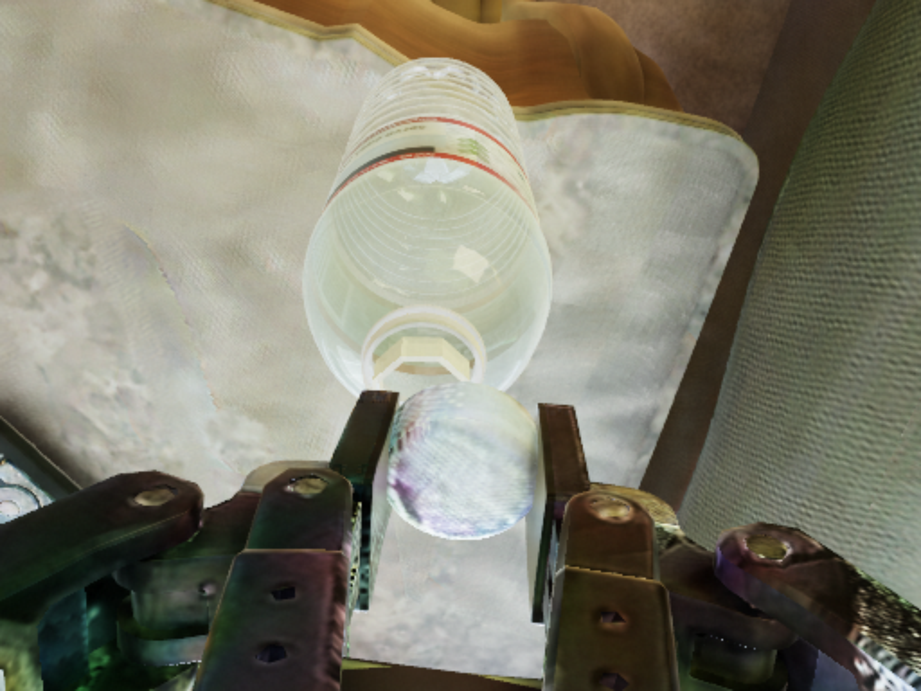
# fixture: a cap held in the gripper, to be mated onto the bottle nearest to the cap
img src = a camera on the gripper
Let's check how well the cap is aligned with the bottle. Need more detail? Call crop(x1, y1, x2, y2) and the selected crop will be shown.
crop(220, 170, 600, 550)
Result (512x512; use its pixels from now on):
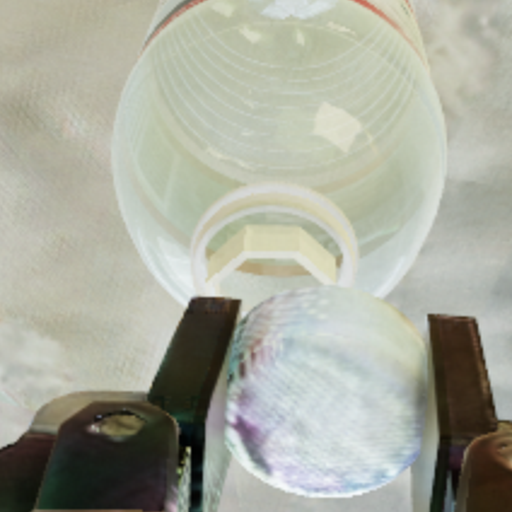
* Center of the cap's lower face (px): (327, 370)
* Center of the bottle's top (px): (271, 306)
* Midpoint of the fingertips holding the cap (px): (327, 368)
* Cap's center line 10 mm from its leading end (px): (323, 420)
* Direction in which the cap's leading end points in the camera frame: [0.06, -0.52, 0.85]
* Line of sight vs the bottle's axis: 34°
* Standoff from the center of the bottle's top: 29 mm
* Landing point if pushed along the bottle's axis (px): (325, 253)
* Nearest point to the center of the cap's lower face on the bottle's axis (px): (264, 428)

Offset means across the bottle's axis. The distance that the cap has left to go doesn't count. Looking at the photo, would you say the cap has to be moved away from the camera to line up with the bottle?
Yes

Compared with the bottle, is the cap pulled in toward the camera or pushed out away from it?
Pulled in

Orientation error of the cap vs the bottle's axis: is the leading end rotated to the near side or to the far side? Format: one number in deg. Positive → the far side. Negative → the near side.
-1
